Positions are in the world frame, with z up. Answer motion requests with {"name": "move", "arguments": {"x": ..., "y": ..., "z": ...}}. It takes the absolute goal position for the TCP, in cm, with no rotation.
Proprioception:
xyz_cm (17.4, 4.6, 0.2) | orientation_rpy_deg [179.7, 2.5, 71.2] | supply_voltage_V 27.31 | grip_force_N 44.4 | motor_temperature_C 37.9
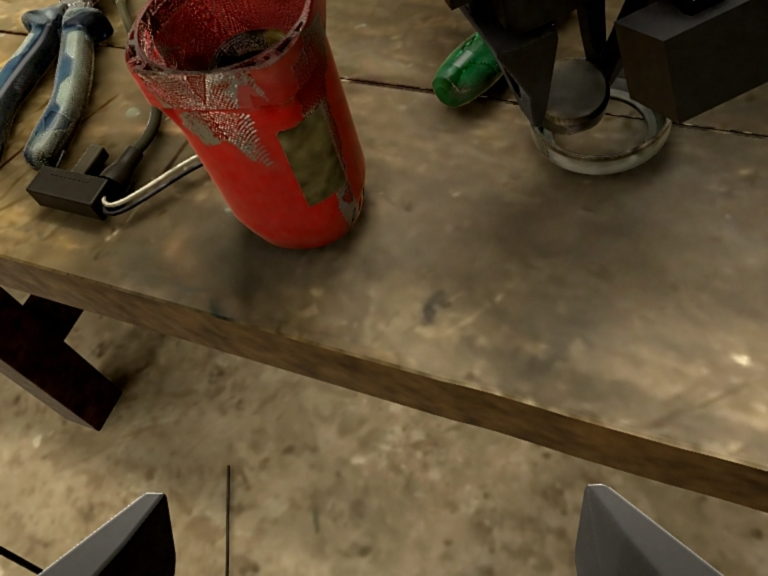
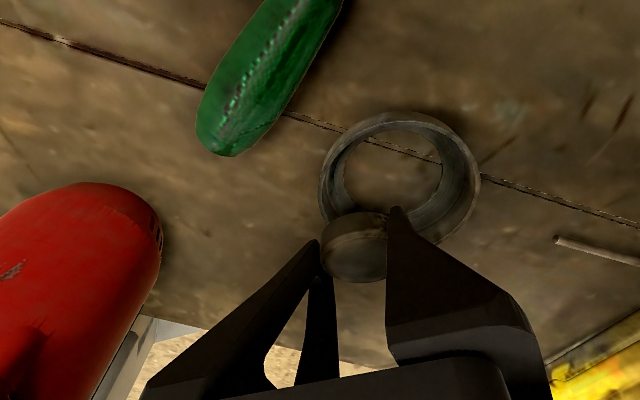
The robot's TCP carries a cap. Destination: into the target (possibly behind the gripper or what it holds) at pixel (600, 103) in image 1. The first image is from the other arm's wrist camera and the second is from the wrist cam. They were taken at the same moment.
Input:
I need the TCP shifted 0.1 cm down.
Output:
{"name": "move", "arguments": {"x": 17.4, "y": 4.6, "z": 0.1}}
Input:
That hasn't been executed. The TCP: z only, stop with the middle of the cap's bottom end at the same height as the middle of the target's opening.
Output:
{"name": "move", "arguments": {"x": 17.4, "y": 4.6, "z": -1.1}}
